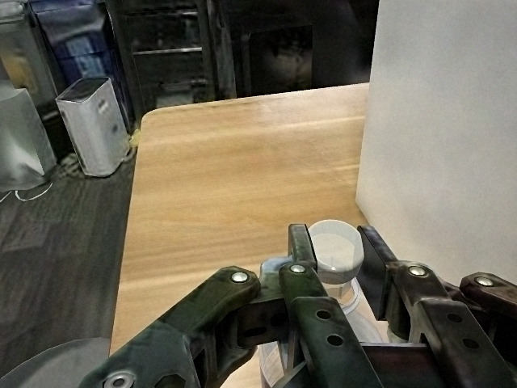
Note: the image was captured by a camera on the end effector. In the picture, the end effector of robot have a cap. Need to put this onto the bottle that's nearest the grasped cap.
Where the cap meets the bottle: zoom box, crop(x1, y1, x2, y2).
crop(280, 210, 380, 310)
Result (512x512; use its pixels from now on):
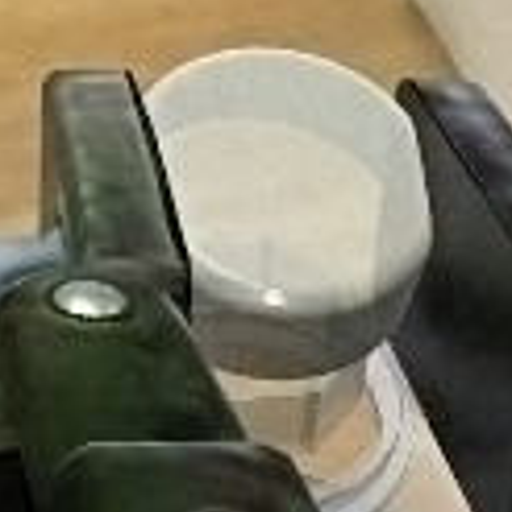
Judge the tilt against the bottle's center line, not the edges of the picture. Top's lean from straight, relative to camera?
12° toward the camera.
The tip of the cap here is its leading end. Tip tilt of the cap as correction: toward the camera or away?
As correction, the tip should be tilted 12° toward the camera.
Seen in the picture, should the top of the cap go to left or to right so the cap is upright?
left
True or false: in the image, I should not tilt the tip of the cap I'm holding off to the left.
True
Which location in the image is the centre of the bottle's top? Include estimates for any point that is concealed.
(248, 311)
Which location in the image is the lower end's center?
(260, 242)
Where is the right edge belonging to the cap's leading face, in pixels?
(415, 269)
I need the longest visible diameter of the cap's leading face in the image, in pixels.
316
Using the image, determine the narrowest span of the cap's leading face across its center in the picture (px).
254
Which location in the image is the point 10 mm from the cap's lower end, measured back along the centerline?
(279, 174)
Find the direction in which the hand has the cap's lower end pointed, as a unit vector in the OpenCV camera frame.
[-0.02, 0.66, 0.75]
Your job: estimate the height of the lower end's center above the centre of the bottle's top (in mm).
8
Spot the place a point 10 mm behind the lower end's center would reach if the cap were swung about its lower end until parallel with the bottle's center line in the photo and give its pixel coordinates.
(267, 153)
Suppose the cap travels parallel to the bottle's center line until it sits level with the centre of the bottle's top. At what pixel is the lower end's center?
(254, 309)
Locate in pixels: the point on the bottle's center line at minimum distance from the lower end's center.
(254, 244)
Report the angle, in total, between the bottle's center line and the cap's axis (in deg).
13
